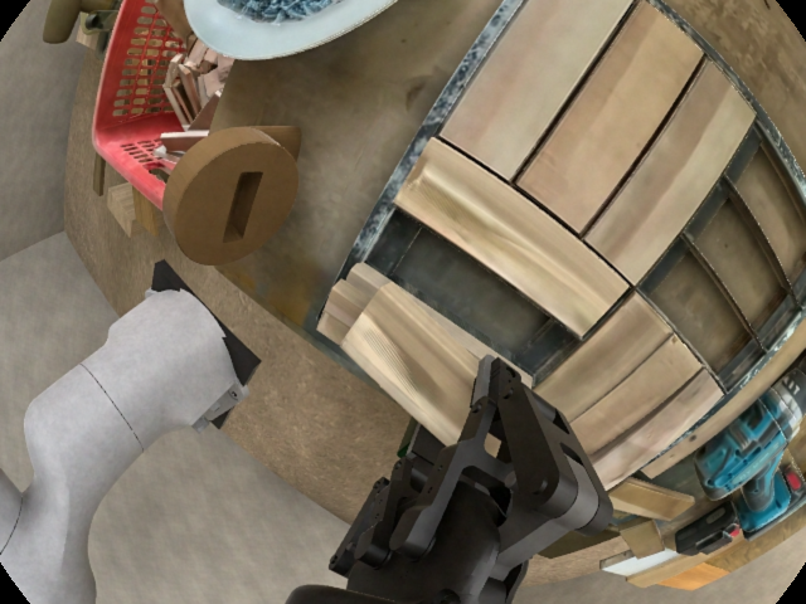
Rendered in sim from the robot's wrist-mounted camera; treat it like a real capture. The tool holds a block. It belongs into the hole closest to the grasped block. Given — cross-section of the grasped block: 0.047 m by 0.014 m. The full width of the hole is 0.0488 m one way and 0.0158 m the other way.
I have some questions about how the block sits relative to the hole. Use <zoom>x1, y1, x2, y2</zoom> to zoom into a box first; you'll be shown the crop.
<zoom>100, 20, 480, 400</zoom>
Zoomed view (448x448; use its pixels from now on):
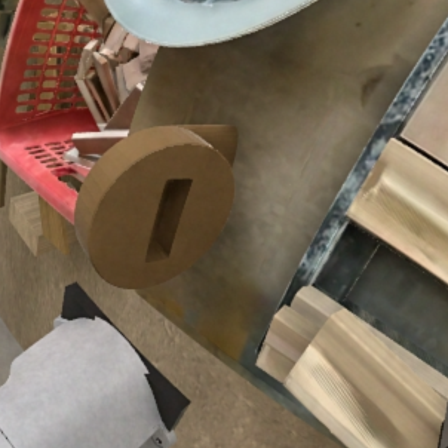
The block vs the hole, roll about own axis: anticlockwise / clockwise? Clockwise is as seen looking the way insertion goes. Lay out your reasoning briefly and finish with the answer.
Across its leading end, its midline runs from (289, 379) to (338, 310)
Matched to the hole, that would run from (290, 378) to (336, 311)
So it's rolled about 4° clockwise
So: Clockwise
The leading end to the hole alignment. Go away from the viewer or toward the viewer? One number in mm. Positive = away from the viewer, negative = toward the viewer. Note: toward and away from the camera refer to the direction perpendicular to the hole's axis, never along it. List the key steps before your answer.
Leading end at (311, 347), hole at (167, 222)
Gap along the axis ≈ 92.9 mm
Pushed straight in, it lands at (199, 233)
Its miss has a component of 30.9 px away from the viewer
Scale that way ≈ 1.22 px/mm
Offset = 30.9 / 1.22 = 25.3 mm
So: -25.3
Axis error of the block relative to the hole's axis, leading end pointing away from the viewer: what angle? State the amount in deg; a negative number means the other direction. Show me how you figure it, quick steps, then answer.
If it were straight, the block would be seen about 74° from end-on
It's seen about 78° from end-on
Its rear end leans 78 - 74 = 4° away from the viewer, so its leading end points toward the viewer
So: -4
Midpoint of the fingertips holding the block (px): (431, 447)
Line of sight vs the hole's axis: 46°
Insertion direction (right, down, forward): [-0.72, -0.66, 0.22]
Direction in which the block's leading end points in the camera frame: [-0.72, -0.67, 0.15]
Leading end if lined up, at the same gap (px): (285, 348)
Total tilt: 4°
